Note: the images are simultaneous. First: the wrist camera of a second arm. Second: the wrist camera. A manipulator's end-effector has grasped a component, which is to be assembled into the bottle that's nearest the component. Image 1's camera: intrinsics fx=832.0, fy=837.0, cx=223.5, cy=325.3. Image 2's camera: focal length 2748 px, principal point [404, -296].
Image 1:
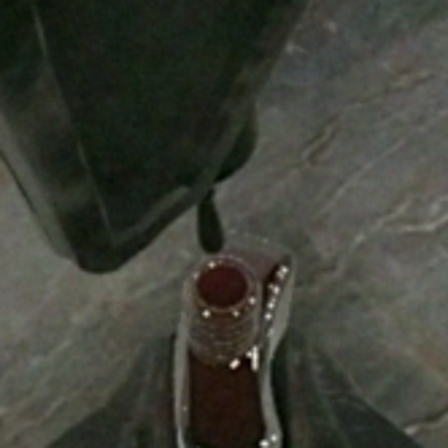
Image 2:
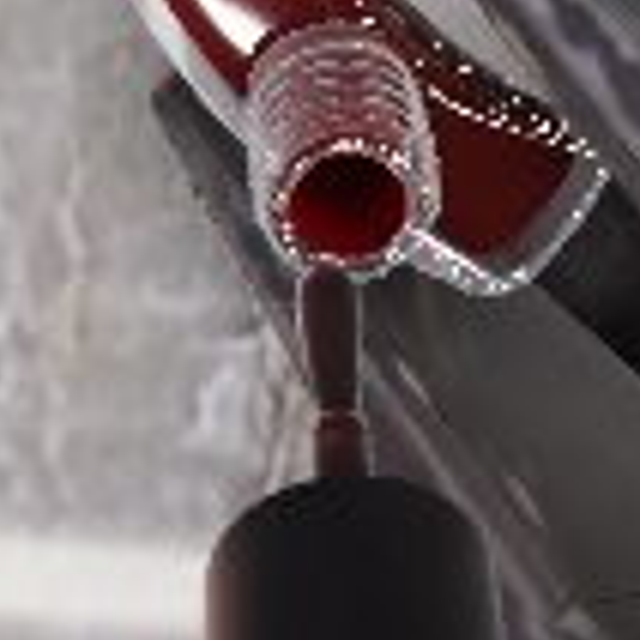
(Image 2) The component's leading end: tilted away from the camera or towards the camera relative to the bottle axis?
Towards
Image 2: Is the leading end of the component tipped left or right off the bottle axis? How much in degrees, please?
0 deg
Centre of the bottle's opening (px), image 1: [222, 286]
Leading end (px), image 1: [212, 245]
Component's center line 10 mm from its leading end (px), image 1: [205, 205]
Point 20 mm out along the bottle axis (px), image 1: [218, 202]
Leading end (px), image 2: [327, 284]
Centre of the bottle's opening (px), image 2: [348, 207]
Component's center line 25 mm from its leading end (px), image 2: [345, 587]
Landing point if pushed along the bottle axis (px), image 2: [322, 208]
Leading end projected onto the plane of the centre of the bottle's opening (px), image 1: [214, 279]
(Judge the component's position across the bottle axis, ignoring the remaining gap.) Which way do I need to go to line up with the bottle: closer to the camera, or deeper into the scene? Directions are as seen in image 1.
Closer to the camera.
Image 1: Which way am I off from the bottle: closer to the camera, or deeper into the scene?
Deeper into the scene.
